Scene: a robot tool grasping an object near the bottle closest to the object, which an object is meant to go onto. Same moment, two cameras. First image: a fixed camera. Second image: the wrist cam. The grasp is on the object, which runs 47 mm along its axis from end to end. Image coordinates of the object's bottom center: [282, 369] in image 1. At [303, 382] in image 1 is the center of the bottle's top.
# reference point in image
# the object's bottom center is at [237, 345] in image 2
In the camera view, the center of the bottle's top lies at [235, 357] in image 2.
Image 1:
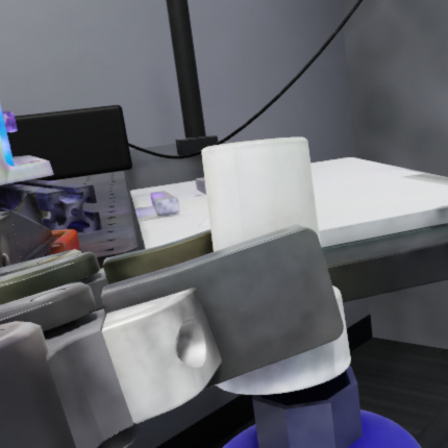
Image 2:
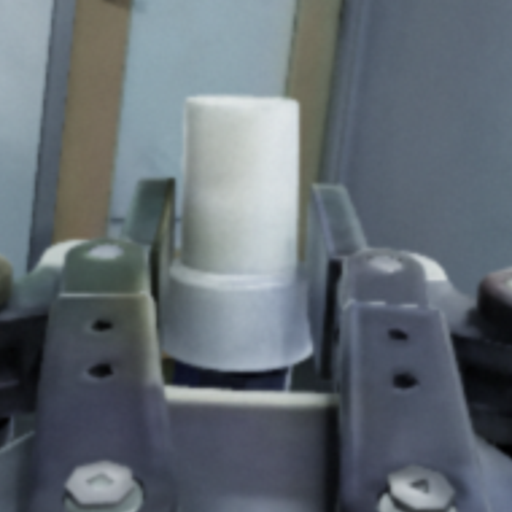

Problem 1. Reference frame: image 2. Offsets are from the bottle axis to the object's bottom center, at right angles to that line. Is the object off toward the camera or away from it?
toward
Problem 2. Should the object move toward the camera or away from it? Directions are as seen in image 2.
away
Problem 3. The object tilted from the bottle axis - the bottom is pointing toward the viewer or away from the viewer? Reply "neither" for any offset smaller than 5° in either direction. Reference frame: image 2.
neither
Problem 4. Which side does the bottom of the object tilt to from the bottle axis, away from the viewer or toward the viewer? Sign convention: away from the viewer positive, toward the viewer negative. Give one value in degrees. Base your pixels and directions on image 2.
-1
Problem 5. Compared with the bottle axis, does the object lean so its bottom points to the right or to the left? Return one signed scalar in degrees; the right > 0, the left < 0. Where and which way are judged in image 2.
6
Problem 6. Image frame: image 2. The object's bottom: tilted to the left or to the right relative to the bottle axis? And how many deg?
Right, 6°
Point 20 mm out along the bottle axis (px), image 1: [293, 291]
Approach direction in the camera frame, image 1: [0.10, 0.98, 0.20]
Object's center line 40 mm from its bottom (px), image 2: [241, 136]
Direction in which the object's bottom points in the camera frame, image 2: [-0.02, 1.00, 0.07]
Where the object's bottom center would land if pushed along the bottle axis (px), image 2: [234, 365]
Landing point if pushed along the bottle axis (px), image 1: [284, 386]
